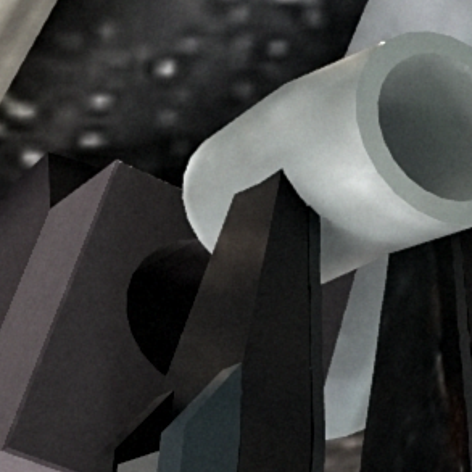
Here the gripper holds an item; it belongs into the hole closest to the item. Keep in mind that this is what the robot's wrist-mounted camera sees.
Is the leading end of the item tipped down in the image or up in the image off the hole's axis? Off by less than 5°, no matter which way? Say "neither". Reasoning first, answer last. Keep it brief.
Leading end at (272, 207)
30 mm back along its center line: (410, 143)
If it were straight, that would be at (410, 134)
The difference has a component of 7.6 px down in the image
At about 10.77 px/mm, that's 7.6 / 10.77 = 0.7 mm
Its tail end leans asin(0.7 / 30) = 1° that way, so its leading end points up in the image
Final answer: neither
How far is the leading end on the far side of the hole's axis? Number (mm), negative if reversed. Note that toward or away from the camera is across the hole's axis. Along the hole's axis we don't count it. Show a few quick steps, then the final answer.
Leading end at (272, 207), hole at (212, 317)
Gap along the axis ≈ 31.0 mm
Pushed straight in, it lands at (169, 261)
Its miss has a component of 17.6 px toward the camera
Scale that way ≈ 7.35 px/mm
Offset = 17.6 / 7.35 = 2.4 mm
Final answer: -2.4
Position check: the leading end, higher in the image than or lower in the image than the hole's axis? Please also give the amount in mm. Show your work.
Leading end at (272, 207), hole at (212, 317)
Gap along the axis ≈ 31.0 mm
Pushed straight in, it lands at (169, 261)
Its miss has a component of 68.7 px up in the image
Scale that way ≈ 7.85 px/mm
Offset = 68.7 / 7.85 = 8.8 mm
Final answer: higher, 8.8 mm
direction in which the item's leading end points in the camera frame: [-0.52, 0.33, 0.79]
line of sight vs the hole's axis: 24°
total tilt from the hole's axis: 2°
